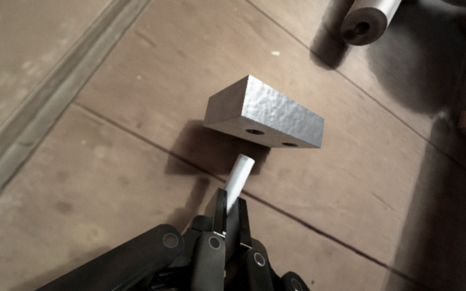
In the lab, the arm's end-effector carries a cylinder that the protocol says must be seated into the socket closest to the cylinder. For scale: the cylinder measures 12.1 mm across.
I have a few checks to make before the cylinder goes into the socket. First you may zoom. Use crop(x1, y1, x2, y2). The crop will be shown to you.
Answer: crop(200, 80, 320, 200)
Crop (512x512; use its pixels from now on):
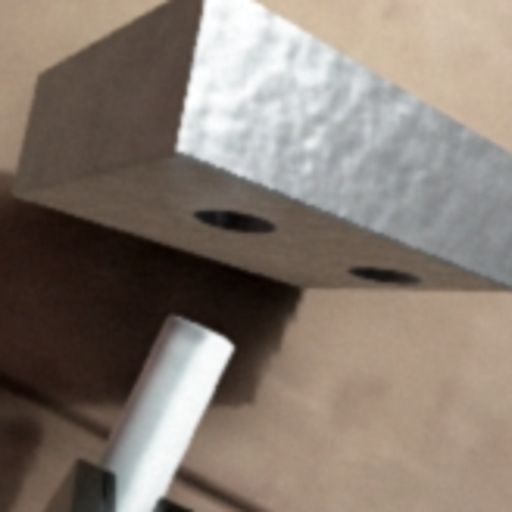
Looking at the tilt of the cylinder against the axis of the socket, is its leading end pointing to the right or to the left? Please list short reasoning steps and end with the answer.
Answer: Leading end at (201, 330)
30 mm back along its center line: (124, 492)
If it were straight, that would be at (168, 508)
The difference has a component of 46.3 px to the left
At about 6.08 px/mm, that's 46.3 / 6.08 = 7.6 mm
Its back end leans asin(7.6 / 30) = 15° that way, so its leading end points to the right
So: right
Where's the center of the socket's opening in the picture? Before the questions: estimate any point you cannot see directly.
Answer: (234, 222)
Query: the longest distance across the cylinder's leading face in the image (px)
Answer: 72 px
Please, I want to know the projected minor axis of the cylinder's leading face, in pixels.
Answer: 6 px
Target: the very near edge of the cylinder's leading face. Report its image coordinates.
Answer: (202, 326)
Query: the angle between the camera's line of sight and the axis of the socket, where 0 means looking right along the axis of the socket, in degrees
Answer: 77°
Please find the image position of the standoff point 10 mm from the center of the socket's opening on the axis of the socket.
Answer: (224, 280)
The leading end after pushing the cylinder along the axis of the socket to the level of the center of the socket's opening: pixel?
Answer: (221, 225)
